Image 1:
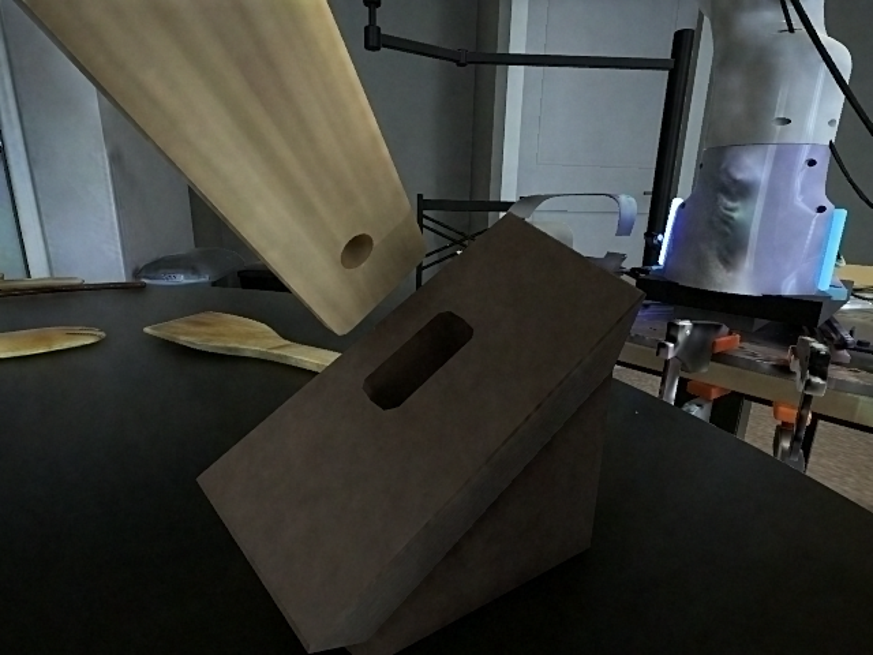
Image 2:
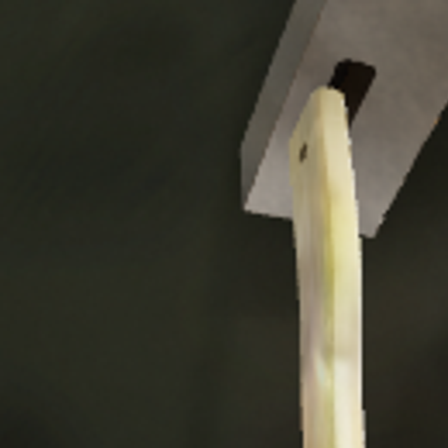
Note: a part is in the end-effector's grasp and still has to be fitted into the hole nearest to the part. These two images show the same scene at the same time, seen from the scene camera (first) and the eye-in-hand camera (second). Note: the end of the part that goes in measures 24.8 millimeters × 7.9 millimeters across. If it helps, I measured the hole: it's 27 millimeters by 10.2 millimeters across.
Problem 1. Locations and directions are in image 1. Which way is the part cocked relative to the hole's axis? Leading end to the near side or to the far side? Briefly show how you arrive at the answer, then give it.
If it were straight, the part would be seen about 39° from end-on
It's seen about 35° from end-on
Its tail end leans 39 - 35 = 4° to the near side, so its leading end points to the far side
Answer: Far side
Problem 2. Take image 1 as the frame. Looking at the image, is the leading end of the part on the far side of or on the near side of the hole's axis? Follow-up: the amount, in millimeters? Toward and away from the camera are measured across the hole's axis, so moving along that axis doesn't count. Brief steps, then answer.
Image 1: leading end at [379, 288], hole at [418, 358]
Image 2: leading end at [315, 115], hole at [343, 98]
Let g be the gap along the axis, d the offset away from image 1's camera, and s the offset to the right in image 1
s ≈ -2.6 mm
In image 1 it looks 15.2 mm out along the axis: 0.49 g + 0.87 d + 0.02 s = 15.2
In image 2 it looks 4.1 mm out along the axis: 0.5 g - 0.67 d - 0.55 s = 4.1
Solving: g = 16.4 mm, d = 8.3 mm
Answer: Far side, 8.3 mm
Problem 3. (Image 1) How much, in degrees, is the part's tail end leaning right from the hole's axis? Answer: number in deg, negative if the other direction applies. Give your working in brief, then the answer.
Leading end at [379, 288]
50 mm back along its center line: [211, 51]
If it were straight, that would be at [270, 5]
The difference has a component of 69.2 px left
At about 9.99 px/mm, that's 69.2 / 9.99 = 6.9 mm
Its tail end leans asin(6.9 / 50) = 8° that way, so its leading end points right
Answer: -8
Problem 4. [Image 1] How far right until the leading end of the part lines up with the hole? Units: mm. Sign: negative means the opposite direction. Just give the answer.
2.6
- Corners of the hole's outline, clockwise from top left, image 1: [356, 386], [446, 305], [479, 331], [387, 417]
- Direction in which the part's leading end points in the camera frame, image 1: [0.22, 0.39, 0.89]
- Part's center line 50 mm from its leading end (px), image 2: [321, 244]
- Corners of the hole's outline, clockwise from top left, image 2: [340, 56], [379, 66], [345, 138], [308, 129]
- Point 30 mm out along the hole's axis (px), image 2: [352, 152]
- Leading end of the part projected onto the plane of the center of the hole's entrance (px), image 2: [311, 87]
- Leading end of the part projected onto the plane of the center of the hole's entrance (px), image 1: [396, 331]
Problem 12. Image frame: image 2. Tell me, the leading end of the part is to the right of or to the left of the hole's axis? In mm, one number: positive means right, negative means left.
-7.4
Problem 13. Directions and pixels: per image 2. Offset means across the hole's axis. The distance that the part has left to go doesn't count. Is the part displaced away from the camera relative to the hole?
No
